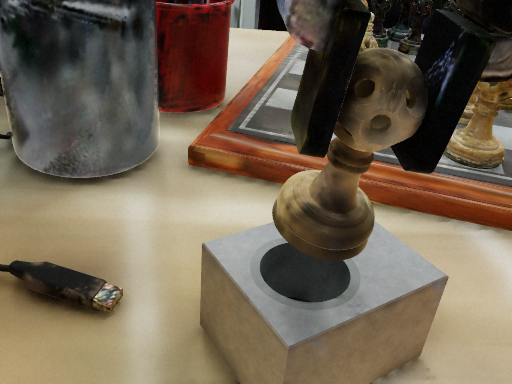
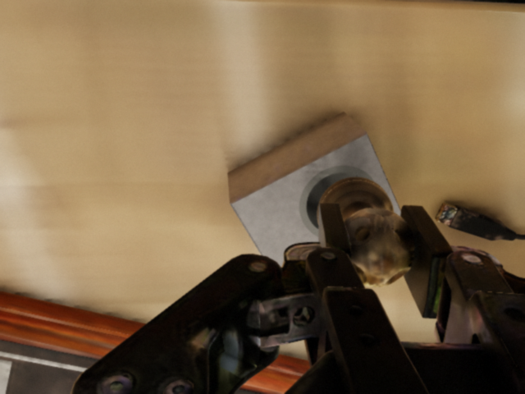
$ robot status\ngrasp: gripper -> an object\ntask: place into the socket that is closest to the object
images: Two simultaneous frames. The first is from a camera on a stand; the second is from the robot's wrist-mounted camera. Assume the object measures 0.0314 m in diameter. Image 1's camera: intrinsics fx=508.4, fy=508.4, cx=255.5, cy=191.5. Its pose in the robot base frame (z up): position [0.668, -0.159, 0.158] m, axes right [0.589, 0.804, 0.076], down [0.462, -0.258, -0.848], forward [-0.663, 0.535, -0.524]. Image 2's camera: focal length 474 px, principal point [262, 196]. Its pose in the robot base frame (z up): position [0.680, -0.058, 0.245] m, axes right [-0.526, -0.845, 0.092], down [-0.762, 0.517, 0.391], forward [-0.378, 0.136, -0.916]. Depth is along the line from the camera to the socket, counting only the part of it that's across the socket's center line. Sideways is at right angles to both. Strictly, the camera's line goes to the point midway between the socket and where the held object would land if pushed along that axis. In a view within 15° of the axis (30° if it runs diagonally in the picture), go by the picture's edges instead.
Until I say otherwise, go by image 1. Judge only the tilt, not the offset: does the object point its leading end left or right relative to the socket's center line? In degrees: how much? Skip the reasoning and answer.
10.2° left
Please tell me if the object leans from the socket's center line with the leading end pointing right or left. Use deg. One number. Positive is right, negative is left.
-10.2
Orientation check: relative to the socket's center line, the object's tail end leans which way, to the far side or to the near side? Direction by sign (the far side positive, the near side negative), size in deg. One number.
-8.6
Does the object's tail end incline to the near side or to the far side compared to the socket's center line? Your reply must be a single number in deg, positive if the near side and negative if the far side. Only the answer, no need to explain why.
8.6
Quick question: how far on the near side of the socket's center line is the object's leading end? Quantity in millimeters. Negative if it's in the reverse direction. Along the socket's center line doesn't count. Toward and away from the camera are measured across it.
6.7
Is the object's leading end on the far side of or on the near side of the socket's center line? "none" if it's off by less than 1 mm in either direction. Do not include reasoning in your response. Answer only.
Near side
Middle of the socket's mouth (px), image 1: [305, 269]
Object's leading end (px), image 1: [320, 222]
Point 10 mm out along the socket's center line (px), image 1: [308, 247]
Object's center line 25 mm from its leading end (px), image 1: [347, 161]
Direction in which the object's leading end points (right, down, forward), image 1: [-0.22, 0.72, 0.66]
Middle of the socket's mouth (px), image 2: [339, 204]
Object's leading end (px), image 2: [354, 213]
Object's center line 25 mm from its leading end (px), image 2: [364, 230]
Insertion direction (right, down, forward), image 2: [-0.09, -0.39, 0.92]
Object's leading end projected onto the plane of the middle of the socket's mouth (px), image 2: [339, 190]
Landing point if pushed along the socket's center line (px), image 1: [309, 283]
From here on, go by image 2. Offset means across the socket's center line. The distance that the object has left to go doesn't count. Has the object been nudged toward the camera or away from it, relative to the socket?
Toward it
